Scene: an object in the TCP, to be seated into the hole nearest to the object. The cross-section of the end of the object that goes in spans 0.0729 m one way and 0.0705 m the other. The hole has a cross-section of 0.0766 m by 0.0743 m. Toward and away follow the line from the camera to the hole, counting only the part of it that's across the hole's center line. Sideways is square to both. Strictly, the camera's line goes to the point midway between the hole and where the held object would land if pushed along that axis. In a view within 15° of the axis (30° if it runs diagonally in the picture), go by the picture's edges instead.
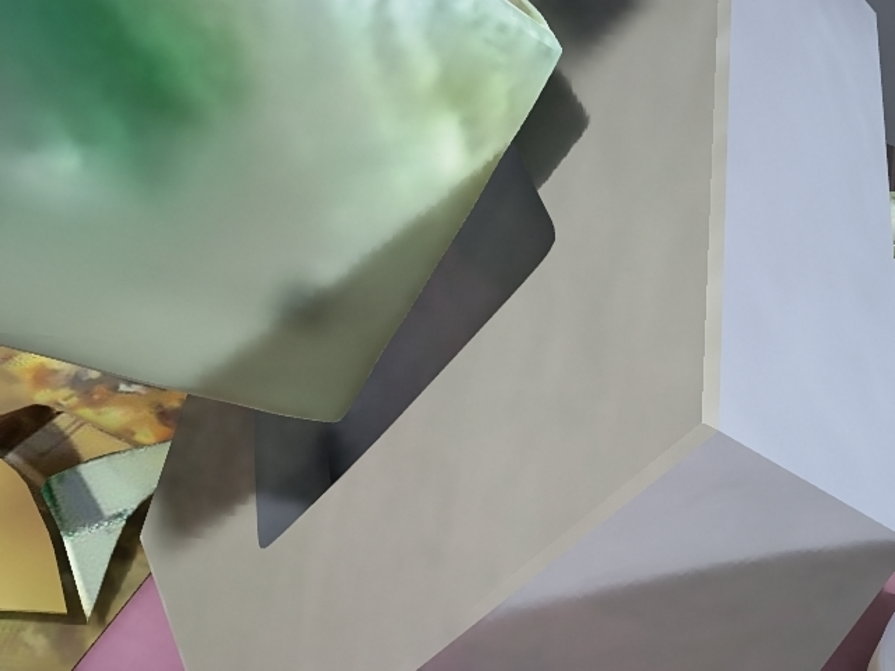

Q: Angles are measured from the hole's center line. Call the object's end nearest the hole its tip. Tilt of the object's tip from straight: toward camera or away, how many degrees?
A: Toward, 2.4°
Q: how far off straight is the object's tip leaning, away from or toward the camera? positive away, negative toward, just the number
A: -2.4°
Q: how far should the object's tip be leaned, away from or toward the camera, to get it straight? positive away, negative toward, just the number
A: +2.4°
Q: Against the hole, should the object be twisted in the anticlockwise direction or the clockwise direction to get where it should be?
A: clockwise
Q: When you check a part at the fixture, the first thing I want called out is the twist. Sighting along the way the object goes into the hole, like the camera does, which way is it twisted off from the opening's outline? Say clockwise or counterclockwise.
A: counterclockwise
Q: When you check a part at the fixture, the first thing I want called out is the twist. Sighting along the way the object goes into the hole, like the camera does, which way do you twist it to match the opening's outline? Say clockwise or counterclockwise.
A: clockwise
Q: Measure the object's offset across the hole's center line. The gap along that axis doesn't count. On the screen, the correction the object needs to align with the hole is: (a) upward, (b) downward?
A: (b) downward
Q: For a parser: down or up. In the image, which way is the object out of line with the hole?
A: up
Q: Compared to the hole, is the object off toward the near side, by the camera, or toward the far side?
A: Toward the near side, 1.8 mm.
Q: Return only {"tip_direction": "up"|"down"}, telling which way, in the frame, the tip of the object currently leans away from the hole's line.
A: {"tip_direction": "up"}
